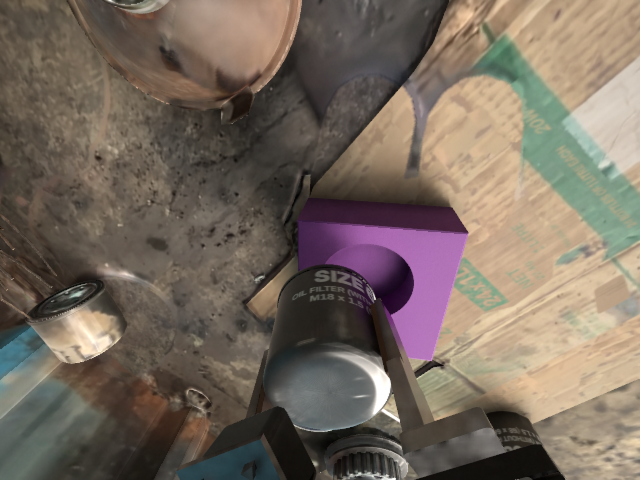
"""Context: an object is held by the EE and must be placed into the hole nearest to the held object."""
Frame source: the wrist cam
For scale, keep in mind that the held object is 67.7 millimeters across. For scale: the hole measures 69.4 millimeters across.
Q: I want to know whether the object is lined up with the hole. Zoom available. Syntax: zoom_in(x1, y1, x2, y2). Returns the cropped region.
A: zoom_in(210, 170, 510, 470)
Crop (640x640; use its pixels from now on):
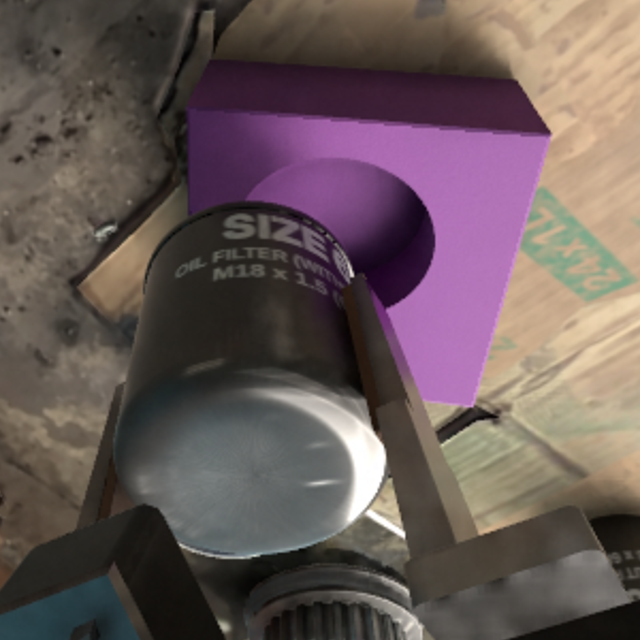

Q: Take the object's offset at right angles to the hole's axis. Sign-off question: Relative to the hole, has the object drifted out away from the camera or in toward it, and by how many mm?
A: Out away from the camera, 3 mm

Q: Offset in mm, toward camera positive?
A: -3 mm

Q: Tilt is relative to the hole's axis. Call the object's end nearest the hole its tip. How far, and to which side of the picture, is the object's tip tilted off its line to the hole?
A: 7.6° to the left

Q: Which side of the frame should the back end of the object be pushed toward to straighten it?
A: Left

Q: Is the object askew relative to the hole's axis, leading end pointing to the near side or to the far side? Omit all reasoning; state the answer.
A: far side

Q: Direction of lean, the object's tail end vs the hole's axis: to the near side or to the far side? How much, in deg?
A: 3.3 deg to the near side

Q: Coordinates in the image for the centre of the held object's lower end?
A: [249, 287]

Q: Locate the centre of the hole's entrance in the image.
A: [332, 244]

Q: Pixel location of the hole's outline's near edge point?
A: [343, 158]

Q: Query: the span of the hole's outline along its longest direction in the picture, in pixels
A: 200

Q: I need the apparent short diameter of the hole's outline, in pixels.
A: 161

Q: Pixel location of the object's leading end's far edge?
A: [244, 366]

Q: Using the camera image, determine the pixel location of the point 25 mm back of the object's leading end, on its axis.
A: [250, 341]

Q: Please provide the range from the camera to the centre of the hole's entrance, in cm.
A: 23.0 cm

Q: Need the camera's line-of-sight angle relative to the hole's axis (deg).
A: 36.4

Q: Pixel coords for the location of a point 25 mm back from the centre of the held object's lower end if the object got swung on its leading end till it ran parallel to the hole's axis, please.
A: [238, 344]

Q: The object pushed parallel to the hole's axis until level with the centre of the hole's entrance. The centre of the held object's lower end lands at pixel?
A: [257, 243]

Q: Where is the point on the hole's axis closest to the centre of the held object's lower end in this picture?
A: [331, 289]
